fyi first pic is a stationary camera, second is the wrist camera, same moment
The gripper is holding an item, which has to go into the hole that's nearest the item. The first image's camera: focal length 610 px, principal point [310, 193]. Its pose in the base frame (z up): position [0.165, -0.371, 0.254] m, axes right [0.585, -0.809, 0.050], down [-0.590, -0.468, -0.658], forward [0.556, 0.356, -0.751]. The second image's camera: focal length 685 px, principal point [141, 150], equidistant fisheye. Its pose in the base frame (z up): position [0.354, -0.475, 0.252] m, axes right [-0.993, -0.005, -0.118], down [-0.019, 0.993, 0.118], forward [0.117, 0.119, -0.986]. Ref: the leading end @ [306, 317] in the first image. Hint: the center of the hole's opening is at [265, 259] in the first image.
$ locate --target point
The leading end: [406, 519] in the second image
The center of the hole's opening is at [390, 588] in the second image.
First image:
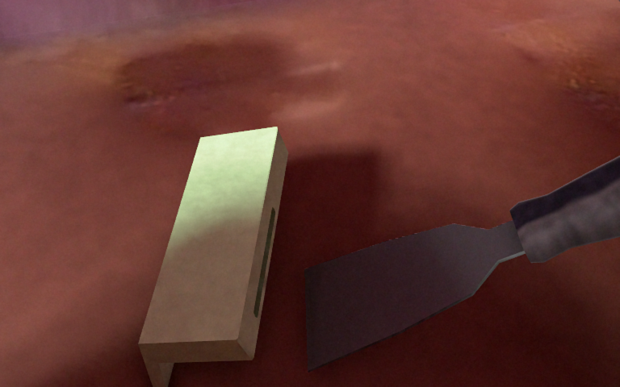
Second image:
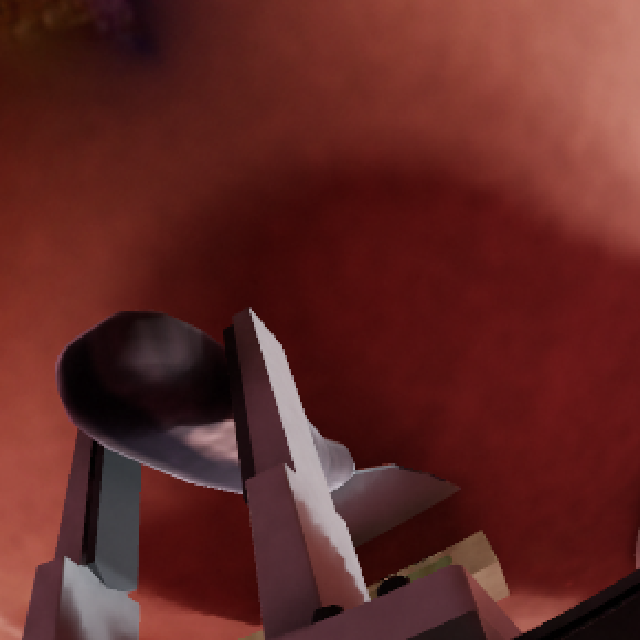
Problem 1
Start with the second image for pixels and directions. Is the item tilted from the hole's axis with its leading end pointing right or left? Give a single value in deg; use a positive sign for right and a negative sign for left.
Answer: 8
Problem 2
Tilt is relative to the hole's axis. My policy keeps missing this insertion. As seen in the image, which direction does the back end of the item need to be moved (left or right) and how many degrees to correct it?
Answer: Right, 8 degrees
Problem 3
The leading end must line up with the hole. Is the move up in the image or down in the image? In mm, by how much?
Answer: Down, 20.5 mm
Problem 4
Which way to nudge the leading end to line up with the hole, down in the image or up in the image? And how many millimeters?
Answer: Down, 20.5 mm
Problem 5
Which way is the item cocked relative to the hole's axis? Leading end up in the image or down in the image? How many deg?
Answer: Up, 17°
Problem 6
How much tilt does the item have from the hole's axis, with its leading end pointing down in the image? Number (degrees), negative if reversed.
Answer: -17
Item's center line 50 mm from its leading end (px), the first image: [416, 275]
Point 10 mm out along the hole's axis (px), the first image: [288, 257]
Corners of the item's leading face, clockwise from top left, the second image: [352, 546], [459, 487], [460, 489], [353, 548]
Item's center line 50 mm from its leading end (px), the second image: [366, 500]
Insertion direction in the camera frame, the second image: [0.50, 0.79, 0.36]
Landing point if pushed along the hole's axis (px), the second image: [414, 533]
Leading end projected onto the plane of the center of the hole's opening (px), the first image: [274, 318]
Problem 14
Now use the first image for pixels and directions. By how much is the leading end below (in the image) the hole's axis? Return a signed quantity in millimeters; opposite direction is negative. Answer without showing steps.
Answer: 24.8
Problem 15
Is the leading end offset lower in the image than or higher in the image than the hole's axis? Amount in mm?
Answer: Lower, 24.8 mm
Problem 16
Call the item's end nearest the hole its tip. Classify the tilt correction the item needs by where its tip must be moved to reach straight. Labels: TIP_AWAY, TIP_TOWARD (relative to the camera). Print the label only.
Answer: TIP_TOWARD
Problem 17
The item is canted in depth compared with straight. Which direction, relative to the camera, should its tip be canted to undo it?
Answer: Toward the camera
